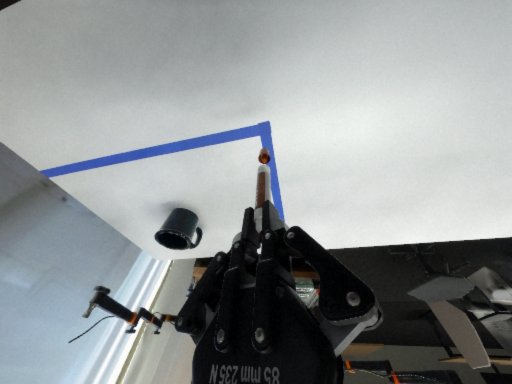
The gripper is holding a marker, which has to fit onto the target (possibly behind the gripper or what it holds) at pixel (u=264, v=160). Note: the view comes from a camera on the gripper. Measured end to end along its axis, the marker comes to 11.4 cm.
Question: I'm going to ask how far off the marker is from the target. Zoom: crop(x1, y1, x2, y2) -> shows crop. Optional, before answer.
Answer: crop(210, 110, 310, 210)
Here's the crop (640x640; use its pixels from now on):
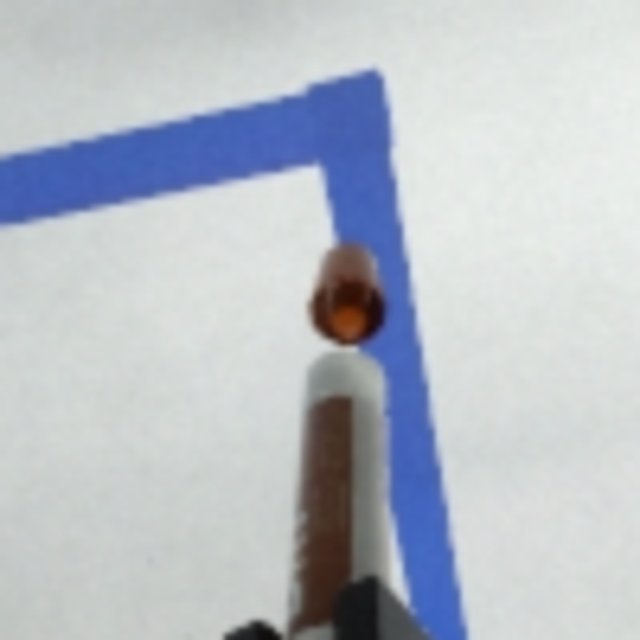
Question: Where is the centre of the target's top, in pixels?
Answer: (347, 323)
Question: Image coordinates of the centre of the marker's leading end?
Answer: (345, 383)
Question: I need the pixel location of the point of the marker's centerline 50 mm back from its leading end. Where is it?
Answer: (340, 533)
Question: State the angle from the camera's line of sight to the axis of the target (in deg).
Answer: 30°
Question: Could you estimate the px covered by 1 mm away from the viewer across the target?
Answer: 3.6
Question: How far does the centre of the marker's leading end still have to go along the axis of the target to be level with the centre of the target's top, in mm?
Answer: Unclear from this far: roughly 13 to 40 mm. A closer look would settle it.
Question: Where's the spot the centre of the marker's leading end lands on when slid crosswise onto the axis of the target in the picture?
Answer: (346, 390)
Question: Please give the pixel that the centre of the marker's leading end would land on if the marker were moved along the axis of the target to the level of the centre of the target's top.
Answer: (346, 316)
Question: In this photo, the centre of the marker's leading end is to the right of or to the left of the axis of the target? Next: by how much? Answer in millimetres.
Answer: 0 mm
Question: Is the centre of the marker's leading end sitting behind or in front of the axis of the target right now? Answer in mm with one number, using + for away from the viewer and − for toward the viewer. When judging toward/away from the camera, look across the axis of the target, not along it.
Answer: -2
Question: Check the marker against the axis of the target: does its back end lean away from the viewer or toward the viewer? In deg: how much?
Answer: toward, 1°
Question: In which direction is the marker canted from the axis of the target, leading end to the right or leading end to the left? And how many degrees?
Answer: 0°
